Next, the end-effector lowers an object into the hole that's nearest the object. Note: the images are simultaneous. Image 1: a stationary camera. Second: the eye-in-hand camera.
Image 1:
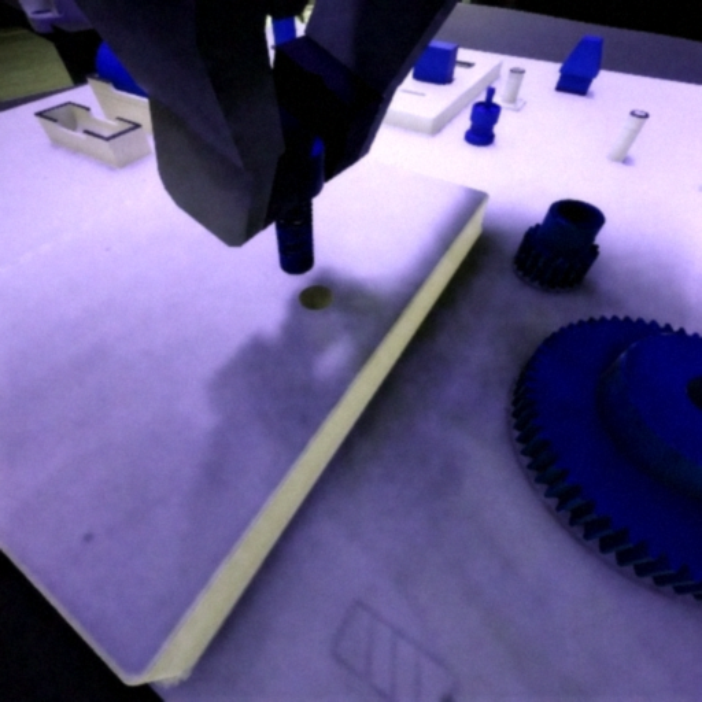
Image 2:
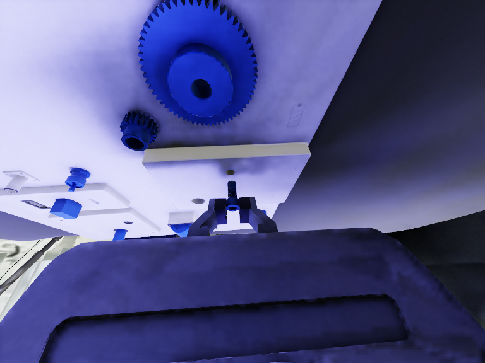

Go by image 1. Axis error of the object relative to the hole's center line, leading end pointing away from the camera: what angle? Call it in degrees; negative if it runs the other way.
2
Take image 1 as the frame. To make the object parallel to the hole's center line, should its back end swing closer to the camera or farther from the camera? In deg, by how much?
Farther, 2°
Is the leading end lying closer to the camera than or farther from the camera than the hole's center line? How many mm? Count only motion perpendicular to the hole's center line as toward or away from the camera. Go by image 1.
Farther, 2.4 mm
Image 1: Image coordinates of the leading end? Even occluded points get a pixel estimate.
(297, 264)
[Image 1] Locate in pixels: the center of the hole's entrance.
(316, 296)
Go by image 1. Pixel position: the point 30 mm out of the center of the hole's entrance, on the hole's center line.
(304, 185)
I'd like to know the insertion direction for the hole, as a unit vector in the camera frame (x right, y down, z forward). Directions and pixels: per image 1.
[0.00, 0.61, 0.79]
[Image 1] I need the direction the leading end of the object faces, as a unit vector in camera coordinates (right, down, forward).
[-0.06, 0.59, 0.81]
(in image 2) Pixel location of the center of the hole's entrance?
(230, 172)
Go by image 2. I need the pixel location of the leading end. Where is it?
(231, 182)
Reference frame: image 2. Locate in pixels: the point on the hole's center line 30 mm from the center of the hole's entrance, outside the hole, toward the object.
(231, 199)
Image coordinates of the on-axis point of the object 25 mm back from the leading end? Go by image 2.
(232, 205)
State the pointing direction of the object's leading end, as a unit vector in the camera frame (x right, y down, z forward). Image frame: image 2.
[-0.07, -0.81, 0.58]
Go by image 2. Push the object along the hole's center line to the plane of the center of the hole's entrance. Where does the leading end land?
(231, 175)
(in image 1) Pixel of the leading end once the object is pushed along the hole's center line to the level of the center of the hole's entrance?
(301, 292)
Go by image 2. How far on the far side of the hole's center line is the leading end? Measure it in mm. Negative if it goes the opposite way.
4.4
